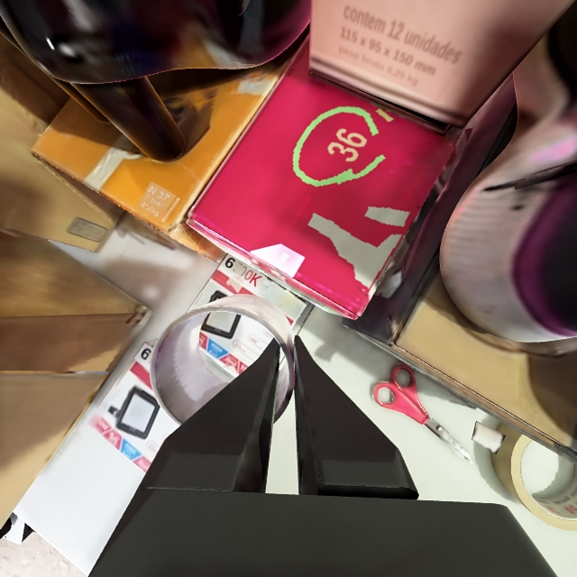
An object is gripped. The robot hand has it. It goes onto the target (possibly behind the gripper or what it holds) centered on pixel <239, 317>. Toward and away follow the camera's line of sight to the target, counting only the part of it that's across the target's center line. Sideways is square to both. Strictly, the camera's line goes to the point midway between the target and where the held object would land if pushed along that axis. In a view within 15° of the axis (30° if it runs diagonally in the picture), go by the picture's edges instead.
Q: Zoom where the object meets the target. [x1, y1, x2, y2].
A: [80, 190, 390, 500]
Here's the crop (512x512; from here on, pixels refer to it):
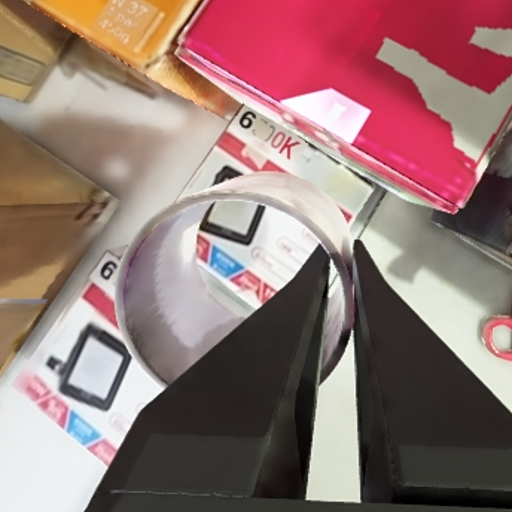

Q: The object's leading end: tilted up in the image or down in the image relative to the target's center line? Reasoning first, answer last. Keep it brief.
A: Leading end at [270, 252]
30 mm back along its center line: [248, 285]
If it were straight, that would be at [246, 268]
The difference has a component of 16.7 px down in the image
At about 2.72 px/mm, that's 16.7 / 2.72 = 6.1 mm
Its back end leans asin(6.1 / 30) = 12° that way, so its leading end points up in the image
Final answer: up

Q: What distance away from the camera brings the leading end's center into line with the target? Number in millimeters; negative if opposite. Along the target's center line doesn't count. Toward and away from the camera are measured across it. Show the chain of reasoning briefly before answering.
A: Leading end at [270, 252], target at [263, 209]
Gap along the axis ≈ 42.5 mm
Pushed straight on, it lands at [291, 237]
Its miss has a component of 16.9 px towards the camera
Scale that way ≈ 1.56 px/mm
Offset = 16.9 / 1.56 = 10.8 mm
Final answer: 10.8

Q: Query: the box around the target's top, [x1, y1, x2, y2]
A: [150, 99, 377, 330]

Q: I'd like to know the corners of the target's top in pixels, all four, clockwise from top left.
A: [243, 99], [377, 185], [284, 330], [150, 233]

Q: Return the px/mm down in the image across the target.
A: 1.5

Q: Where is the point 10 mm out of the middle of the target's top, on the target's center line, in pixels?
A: [257, 210]
